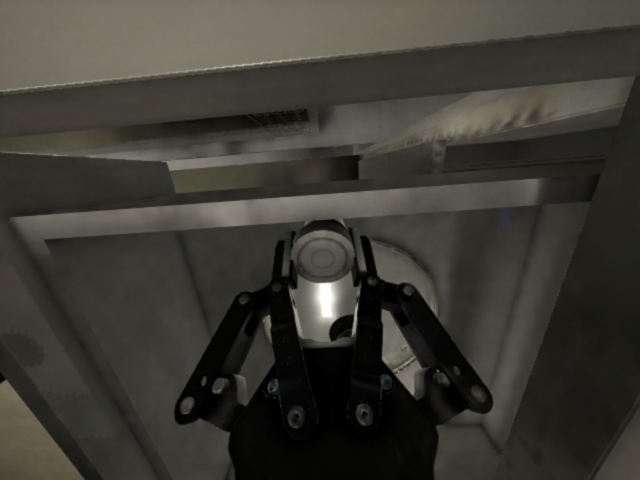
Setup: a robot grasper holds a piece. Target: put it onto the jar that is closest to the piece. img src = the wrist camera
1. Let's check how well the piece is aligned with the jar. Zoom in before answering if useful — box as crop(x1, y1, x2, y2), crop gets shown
crop(250, 180, 390, 320)
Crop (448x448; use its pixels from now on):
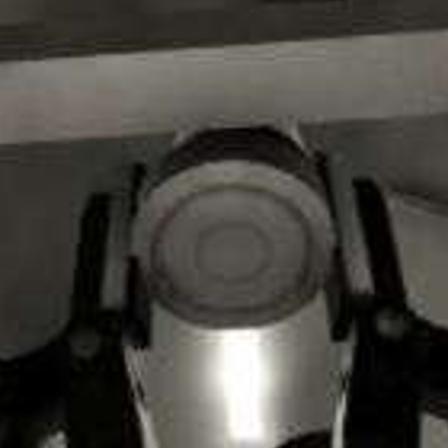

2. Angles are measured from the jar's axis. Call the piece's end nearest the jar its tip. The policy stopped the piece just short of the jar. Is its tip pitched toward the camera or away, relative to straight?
Its tip is pitched toward the camera.

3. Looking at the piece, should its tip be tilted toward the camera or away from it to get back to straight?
away

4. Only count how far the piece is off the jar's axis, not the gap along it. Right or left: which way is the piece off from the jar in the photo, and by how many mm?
Left, 2.1 mm

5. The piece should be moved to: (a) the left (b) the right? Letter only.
b

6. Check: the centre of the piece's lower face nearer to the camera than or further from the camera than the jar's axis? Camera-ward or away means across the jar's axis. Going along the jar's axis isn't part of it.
Nearer

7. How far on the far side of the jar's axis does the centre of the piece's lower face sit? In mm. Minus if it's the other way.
-5.7
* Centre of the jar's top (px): [240, 199]
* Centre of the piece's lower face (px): [232, 217]
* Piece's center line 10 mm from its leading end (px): [232, 245]
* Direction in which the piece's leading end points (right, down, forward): [0.00, -0.51, 0.86]
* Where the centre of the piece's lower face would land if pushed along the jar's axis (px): [231, 178]
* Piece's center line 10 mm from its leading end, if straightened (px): [232, 236]
